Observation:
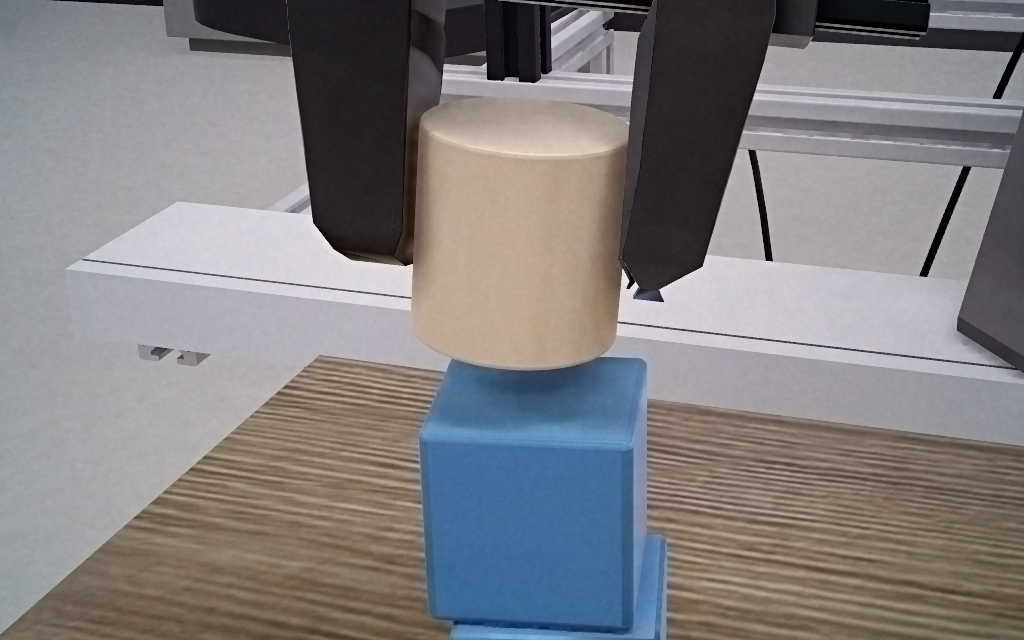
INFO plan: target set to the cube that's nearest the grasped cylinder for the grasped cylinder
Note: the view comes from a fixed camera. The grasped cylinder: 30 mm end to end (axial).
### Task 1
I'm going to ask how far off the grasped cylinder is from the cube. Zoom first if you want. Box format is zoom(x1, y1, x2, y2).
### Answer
zoom(260, 20, 710, 470)
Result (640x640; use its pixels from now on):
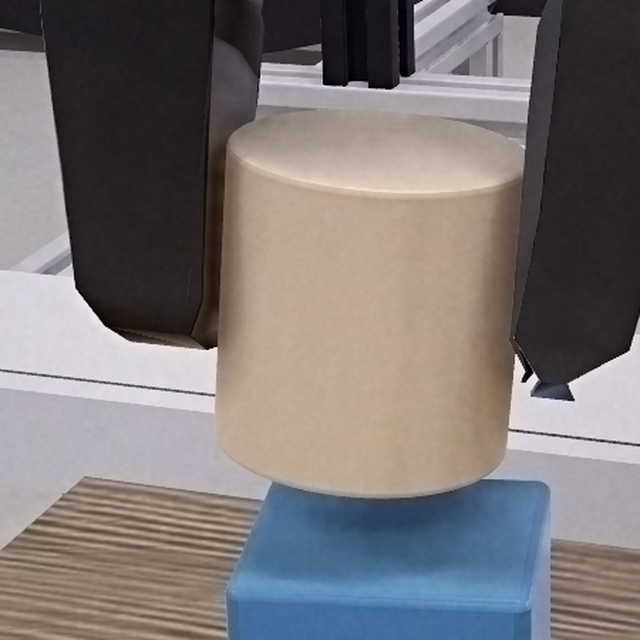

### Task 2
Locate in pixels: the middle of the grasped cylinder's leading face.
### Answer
(360, 441)

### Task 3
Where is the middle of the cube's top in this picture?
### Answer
(393, 530)

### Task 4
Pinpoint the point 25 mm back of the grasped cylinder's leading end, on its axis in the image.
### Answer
(377, 196)

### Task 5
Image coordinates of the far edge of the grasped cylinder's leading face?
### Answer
(359, 388)

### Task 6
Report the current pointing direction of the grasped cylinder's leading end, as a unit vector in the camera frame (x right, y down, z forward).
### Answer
[-0.06, 0.93, 0.37]

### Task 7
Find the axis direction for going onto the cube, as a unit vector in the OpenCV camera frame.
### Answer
[0.03, 0.92, 0.39]

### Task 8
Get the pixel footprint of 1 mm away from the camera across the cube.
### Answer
4.3

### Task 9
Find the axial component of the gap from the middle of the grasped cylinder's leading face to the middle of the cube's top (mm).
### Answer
9 mm

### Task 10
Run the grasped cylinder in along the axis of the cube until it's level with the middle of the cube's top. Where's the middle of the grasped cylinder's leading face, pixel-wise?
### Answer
(362, 525)

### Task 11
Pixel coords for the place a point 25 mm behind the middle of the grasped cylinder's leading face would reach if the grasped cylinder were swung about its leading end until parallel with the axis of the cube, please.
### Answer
(352, 197)

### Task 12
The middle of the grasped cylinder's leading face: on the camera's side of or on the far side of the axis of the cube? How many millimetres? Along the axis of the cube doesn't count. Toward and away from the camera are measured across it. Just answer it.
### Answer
Far side, 1 mm

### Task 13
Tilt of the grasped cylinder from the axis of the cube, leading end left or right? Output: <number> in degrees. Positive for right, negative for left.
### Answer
-5

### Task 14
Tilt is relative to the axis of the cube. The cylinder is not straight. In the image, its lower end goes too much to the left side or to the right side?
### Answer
left

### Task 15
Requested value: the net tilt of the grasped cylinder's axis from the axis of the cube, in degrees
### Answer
5 degrees
